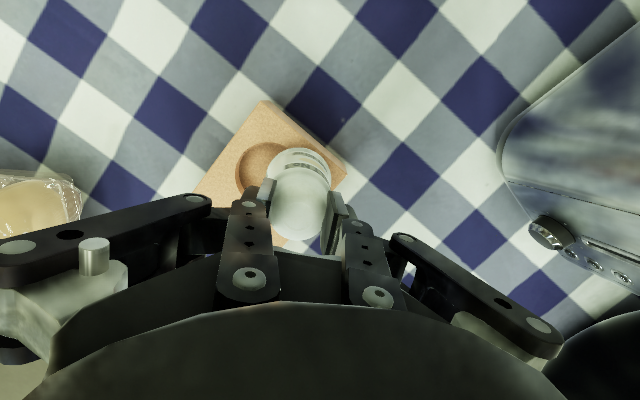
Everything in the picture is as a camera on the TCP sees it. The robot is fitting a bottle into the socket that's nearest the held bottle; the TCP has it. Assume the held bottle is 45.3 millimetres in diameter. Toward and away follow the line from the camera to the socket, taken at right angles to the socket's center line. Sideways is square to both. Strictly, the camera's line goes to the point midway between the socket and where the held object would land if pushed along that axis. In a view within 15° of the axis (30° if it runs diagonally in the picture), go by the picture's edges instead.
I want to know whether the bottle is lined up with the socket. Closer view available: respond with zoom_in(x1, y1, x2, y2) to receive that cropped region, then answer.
zoom_in(200, 50, 410, 260)
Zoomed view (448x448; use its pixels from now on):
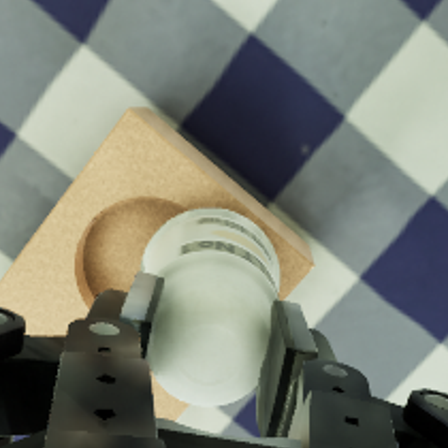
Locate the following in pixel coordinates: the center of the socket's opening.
(149, 272)
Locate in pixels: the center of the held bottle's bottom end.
(210, 276)
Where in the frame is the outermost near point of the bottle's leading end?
(242, 215)
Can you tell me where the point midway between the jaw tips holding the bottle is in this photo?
(210, 323)
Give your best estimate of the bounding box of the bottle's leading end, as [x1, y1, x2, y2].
[140, 207, 279, 341]
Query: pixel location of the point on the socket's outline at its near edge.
(182, 205)
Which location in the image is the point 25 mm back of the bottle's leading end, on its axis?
(210, 297)
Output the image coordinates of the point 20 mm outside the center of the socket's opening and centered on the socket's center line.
(138, 288)
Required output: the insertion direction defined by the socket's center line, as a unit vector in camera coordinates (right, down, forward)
[0.01, -0.31, 0.95]
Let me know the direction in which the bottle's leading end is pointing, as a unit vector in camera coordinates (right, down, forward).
[-0.06, -0.31, 0.95]
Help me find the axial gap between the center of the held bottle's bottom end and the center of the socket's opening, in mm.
2.6
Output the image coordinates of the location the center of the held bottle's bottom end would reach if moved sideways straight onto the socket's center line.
(148, 274)
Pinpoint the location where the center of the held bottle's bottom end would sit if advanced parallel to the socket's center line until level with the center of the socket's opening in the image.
(211, 274)
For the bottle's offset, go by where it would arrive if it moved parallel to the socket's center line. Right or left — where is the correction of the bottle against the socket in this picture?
Left
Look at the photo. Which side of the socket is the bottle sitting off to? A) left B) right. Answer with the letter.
B
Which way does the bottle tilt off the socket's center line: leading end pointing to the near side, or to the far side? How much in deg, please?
2.4° to the far side
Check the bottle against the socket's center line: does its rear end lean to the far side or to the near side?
near side
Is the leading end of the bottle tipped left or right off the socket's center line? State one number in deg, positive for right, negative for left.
-3.7
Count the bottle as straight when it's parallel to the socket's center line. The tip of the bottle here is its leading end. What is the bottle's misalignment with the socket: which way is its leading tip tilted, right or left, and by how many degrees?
Left, 3.7 degrees
